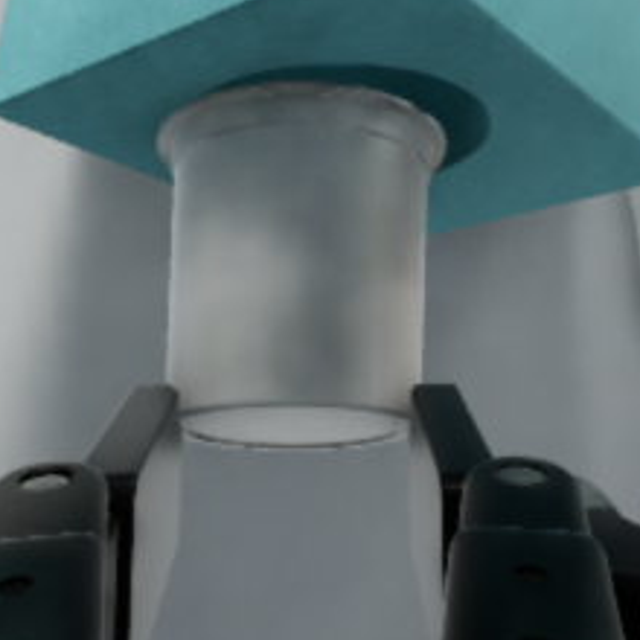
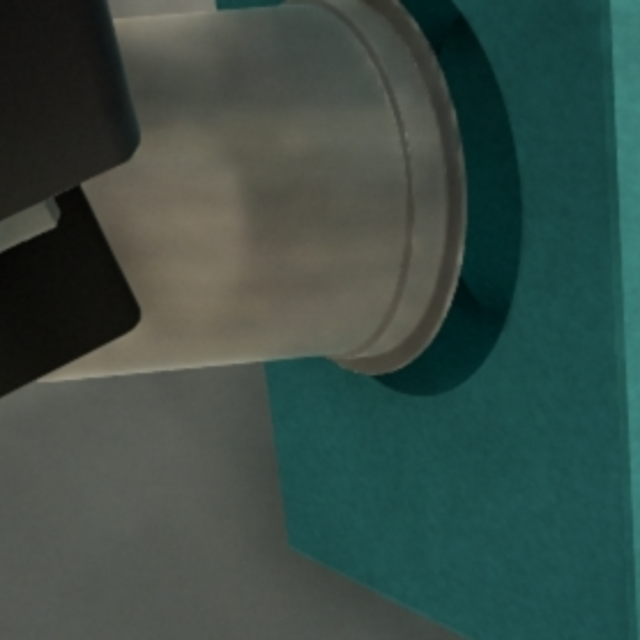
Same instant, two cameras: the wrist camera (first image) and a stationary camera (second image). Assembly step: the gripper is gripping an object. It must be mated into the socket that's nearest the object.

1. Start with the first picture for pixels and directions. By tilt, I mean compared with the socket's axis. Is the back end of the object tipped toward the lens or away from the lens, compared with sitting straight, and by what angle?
Toward the lens, 2°
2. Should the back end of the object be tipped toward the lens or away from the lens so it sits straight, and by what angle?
Away from the lens, 2°
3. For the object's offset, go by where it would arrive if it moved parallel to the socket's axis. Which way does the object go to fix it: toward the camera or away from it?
Toward the camera, 3.5 mm.
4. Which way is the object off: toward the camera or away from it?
Away from the camera, 3.5 mm.
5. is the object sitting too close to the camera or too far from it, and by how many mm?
too far from the camera, 3.5 mm
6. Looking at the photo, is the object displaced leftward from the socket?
Yes
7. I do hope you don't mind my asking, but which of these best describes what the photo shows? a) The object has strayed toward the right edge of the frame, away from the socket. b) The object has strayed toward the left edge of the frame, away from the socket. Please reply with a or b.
b
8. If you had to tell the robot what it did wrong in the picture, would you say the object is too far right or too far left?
I'd say it's too far left.
